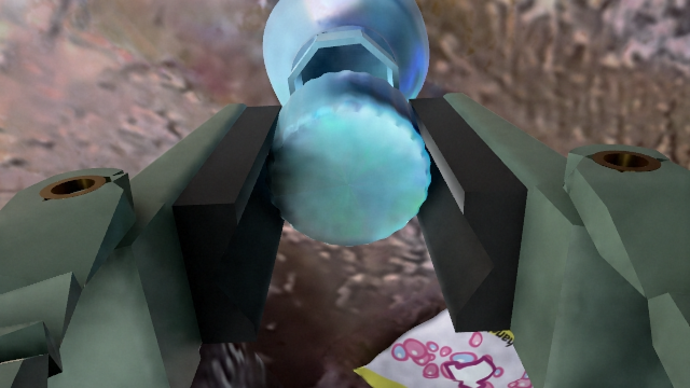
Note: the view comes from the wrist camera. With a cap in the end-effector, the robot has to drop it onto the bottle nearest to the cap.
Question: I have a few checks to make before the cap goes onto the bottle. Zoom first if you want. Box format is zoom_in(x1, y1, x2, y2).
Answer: zoom_in(220, 10, 520, 310)
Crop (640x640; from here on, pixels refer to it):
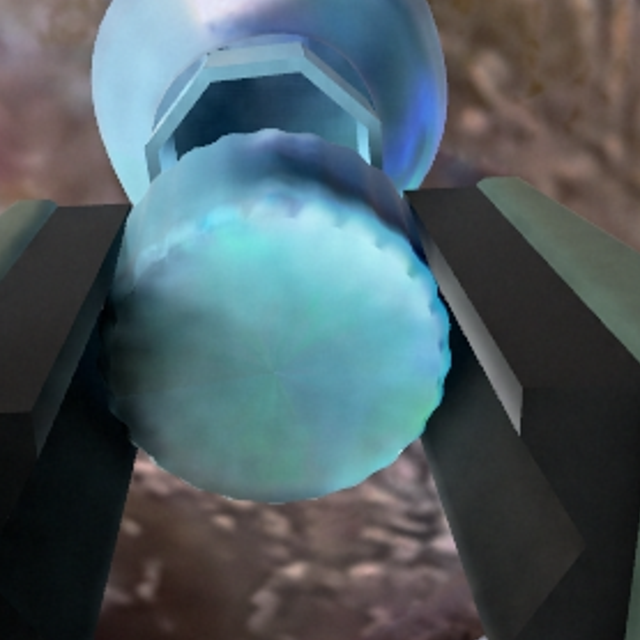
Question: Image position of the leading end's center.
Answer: [271, 276]
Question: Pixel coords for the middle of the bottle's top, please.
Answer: [267, 183]
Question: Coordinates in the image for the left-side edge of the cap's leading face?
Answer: [117, 277]
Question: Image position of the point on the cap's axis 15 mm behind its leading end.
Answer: [275, 346]
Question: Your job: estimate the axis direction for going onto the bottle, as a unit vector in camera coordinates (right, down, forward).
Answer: [0.00, -0.42, 0.91]
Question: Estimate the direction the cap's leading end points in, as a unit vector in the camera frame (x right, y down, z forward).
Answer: [-0.02, -0.52, 0.85]
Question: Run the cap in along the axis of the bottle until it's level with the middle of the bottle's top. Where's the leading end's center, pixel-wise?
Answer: [271, 258]
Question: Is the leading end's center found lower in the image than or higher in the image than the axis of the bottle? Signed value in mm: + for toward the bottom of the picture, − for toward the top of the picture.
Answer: 8
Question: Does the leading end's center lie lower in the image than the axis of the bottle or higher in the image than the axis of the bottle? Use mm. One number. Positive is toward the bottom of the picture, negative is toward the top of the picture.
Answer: 8
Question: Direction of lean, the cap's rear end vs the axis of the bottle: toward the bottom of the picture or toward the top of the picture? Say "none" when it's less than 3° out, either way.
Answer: down
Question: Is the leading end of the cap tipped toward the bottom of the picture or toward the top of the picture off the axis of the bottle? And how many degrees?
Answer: up, 7°
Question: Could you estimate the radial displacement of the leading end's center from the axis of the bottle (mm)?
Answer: 8 mm
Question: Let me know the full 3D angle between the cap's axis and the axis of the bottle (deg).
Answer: 7°
